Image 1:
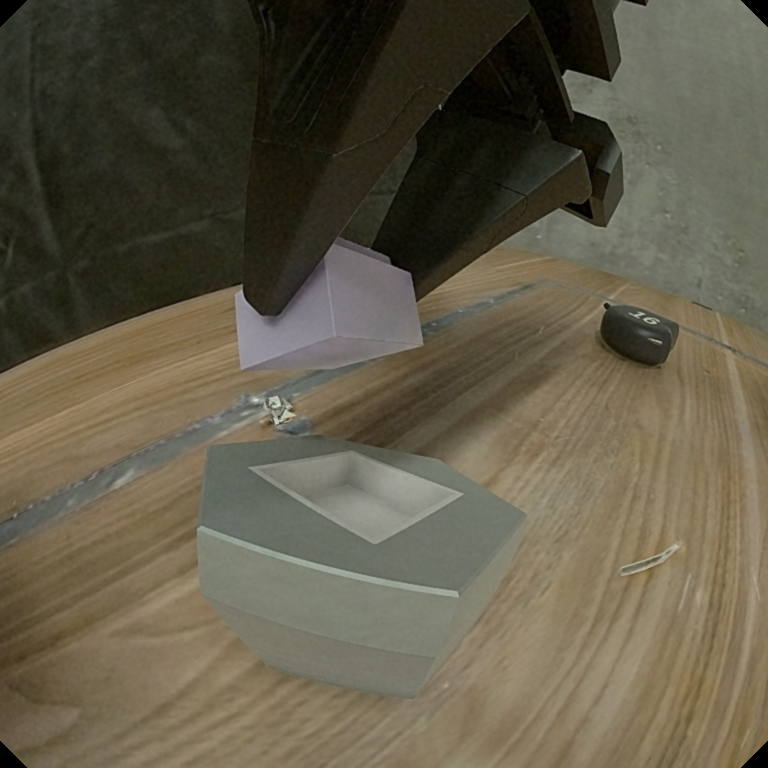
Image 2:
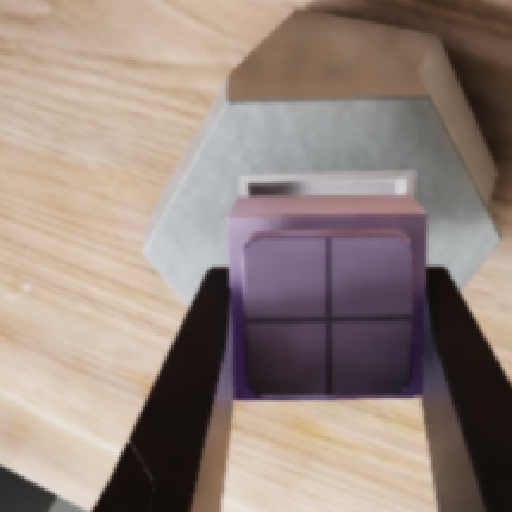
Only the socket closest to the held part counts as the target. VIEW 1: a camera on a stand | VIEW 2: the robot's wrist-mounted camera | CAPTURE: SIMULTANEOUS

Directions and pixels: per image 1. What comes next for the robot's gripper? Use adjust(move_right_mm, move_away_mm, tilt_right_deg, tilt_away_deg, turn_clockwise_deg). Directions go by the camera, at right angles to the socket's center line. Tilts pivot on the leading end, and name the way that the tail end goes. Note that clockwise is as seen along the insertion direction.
adjust(11.2, -4.8, 18, -11, 0)
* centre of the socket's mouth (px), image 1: [360, 484]
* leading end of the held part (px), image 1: [333, 357]
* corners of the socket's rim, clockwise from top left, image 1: [258, 469], [352, 452], [455, 493], [373, 536]
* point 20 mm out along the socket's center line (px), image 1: [374, 402]
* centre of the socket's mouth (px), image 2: [326, 247]
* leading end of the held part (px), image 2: [324, 279]
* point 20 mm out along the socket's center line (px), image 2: [336, 301]
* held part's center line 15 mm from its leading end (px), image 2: [327, 303]
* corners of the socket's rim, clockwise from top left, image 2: [247, 183], [407, 178], [396, 303], [253, 310]
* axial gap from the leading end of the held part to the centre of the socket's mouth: 28.0 mm
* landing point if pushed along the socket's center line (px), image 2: [311, 203]
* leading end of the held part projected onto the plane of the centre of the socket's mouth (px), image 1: [315, 469]
